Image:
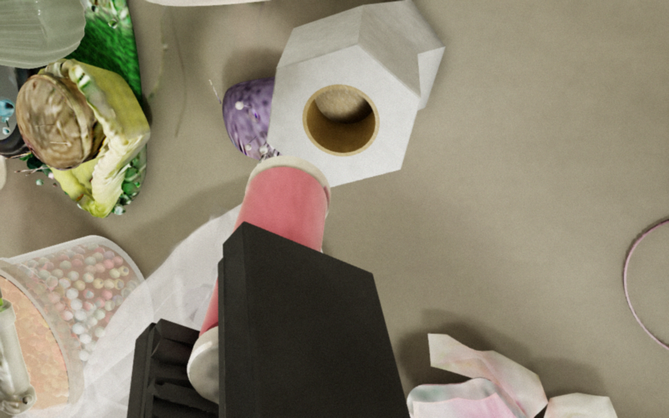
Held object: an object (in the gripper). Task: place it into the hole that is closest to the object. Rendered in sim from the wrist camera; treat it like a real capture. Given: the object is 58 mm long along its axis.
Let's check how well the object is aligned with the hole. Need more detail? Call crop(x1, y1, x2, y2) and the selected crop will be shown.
crop(90, 0, 430, 340)
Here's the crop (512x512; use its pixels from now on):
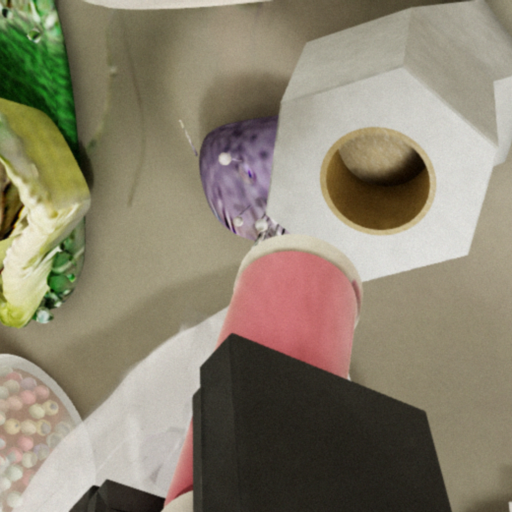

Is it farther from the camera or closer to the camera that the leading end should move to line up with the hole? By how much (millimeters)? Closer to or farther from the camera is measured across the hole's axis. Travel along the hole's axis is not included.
5.6 mm farther

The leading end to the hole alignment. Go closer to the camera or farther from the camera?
farther

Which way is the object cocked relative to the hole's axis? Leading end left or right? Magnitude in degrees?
1° left

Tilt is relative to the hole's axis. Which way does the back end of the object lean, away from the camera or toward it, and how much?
Away from the camera, 2 degrees.
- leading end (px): (300, 287)
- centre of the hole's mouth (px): (377, 183)
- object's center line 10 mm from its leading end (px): (292, 323)
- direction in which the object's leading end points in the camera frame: [0.07, -0.59, 0.80]
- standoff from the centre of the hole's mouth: 54.3 mm
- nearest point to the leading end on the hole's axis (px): (353, 327)
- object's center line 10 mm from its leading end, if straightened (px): (291, 322)
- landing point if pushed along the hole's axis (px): (337, 149)
